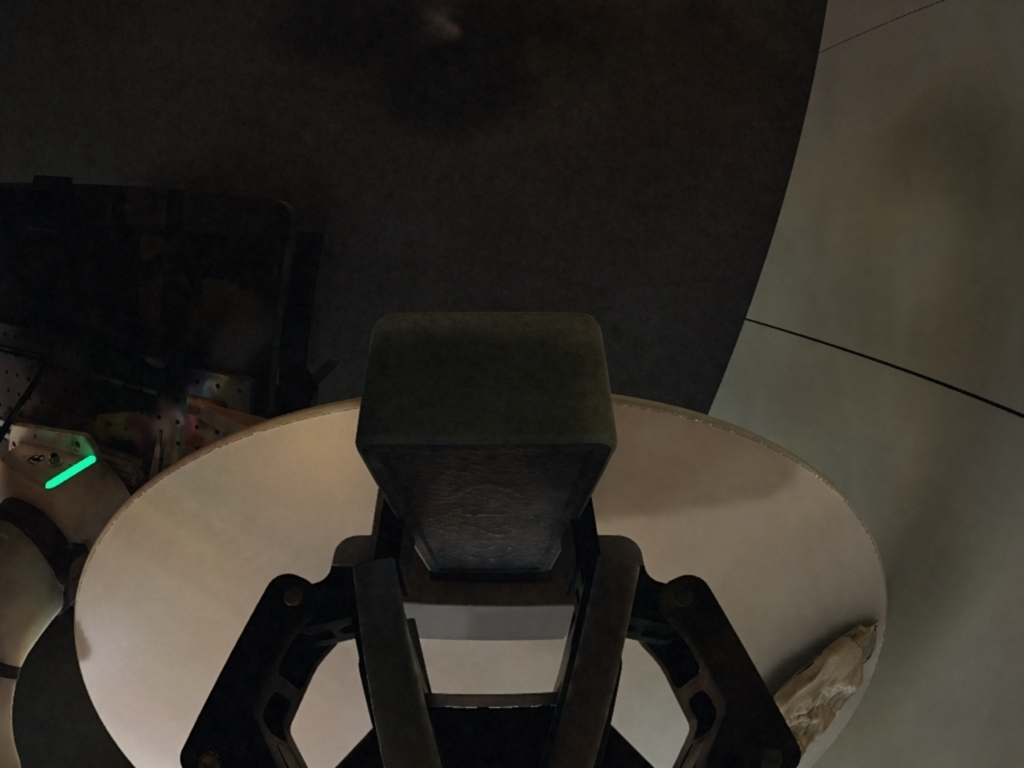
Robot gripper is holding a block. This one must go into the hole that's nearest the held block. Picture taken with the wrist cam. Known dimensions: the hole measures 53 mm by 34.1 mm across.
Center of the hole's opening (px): (488, 548)
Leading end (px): (489, 538)
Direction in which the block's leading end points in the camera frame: [-0.04, 0.53, 0.84]
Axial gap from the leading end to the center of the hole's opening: 8 mm
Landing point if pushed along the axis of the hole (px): (488, 548)
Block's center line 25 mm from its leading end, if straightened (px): (494, 504)
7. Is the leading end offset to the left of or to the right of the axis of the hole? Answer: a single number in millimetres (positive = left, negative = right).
0
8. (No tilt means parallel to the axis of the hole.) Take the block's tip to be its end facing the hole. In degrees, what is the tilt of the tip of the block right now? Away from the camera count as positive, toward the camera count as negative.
+18°
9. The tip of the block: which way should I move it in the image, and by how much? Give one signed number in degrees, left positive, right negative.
2°
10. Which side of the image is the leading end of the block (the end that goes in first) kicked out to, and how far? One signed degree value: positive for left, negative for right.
-2°
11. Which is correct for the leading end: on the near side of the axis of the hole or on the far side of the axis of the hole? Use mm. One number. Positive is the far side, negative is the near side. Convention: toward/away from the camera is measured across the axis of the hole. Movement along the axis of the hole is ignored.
0
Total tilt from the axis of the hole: 18°
